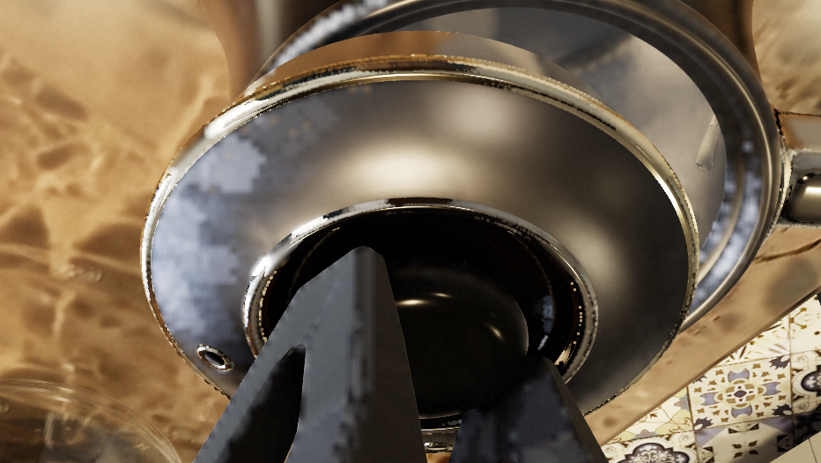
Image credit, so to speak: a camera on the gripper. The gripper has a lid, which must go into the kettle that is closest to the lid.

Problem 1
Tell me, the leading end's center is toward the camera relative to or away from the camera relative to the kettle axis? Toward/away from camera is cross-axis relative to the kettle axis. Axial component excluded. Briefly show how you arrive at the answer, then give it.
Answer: Leading end at (422,223), kettle at (500,223)
Gap along the axis ≈ 7.8 mm
Pushed straight in, it lands at (422,190)
Its miss has a component of 36.8 px toward the camera
Scale that way ≈ 4.59 px/mm
Offset = 36.8 / 4.59 = 8.0 mm
Final answer: toward
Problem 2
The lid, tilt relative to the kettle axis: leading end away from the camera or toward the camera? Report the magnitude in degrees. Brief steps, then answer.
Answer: If it were straight, the lid would be seen about 43° from end-on
It's seen about 43° from end-on
Its back end leans 43 - 43 = 0°
Final answer: 0°
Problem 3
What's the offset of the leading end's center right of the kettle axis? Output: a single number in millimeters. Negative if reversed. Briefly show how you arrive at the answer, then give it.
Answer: Leading end at (422,223), kettle at (500,223)
Gap along the axis ≈ 7.8 mm
Pushed straight in, it lands at (422,190)
Its miss has a component of 76.4 px left
Scale that way ≈ 6.17 px/mm
Offset = 76.4 / 6.17 = 12.4 mm
Final answer: -12.4
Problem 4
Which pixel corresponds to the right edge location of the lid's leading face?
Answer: (650,215)
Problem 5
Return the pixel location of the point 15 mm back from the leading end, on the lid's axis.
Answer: (421,294)
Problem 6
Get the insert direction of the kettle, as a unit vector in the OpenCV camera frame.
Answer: [-0.02, -0.70, 0.71]
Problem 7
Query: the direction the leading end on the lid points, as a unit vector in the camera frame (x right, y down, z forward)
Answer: [-0.01, -0.70, 0.71]
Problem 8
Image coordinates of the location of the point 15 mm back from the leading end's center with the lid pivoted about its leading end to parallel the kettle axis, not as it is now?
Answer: (422,294)
